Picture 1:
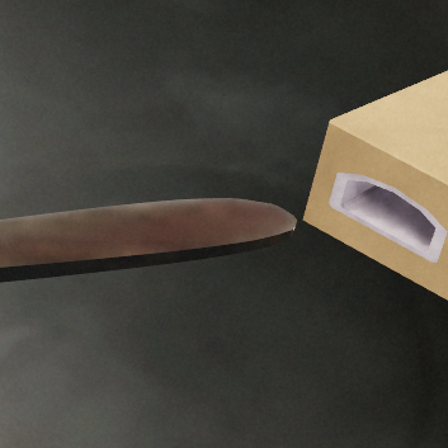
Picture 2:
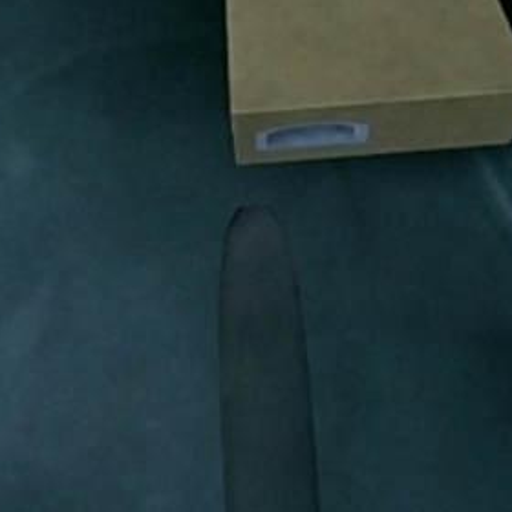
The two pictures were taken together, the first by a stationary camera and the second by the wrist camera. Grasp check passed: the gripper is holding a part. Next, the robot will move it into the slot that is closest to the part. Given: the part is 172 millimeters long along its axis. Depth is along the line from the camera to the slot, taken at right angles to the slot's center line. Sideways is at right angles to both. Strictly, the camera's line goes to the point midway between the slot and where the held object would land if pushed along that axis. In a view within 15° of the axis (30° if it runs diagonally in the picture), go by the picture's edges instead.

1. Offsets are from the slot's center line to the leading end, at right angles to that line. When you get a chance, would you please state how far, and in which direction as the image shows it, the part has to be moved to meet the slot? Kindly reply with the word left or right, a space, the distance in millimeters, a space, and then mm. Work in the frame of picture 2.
right 10 mm
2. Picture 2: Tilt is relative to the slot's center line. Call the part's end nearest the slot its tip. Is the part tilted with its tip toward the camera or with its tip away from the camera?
It's tilted 17.7° with its tip away from the camera.
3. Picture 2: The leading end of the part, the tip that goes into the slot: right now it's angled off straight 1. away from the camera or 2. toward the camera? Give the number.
1
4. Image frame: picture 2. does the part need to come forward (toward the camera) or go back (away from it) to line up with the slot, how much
forward, 2 mm
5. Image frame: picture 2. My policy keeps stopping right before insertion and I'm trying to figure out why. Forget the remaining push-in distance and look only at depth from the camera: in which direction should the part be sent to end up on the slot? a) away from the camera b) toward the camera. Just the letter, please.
b
